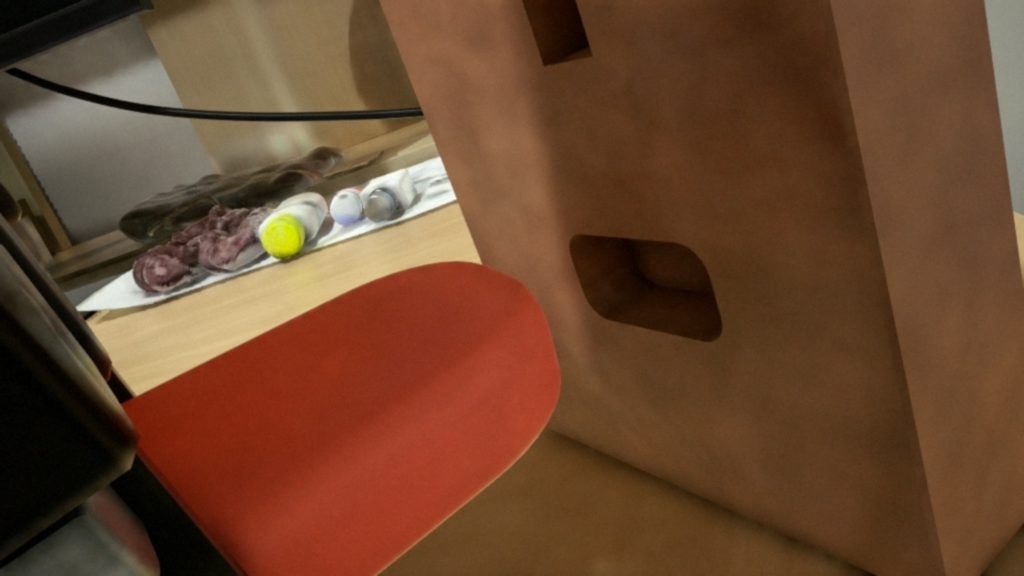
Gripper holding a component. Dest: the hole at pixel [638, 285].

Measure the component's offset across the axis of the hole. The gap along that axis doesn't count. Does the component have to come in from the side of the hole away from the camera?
No
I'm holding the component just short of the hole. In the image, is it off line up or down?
up
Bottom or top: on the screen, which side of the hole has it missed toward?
top
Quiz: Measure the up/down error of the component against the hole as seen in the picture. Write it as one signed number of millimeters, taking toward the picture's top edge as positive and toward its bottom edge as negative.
+6 mm
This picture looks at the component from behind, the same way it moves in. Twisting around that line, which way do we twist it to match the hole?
Counterclockwise.
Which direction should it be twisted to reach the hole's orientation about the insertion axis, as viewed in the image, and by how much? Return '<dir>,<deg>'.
counterclockwise,10.5
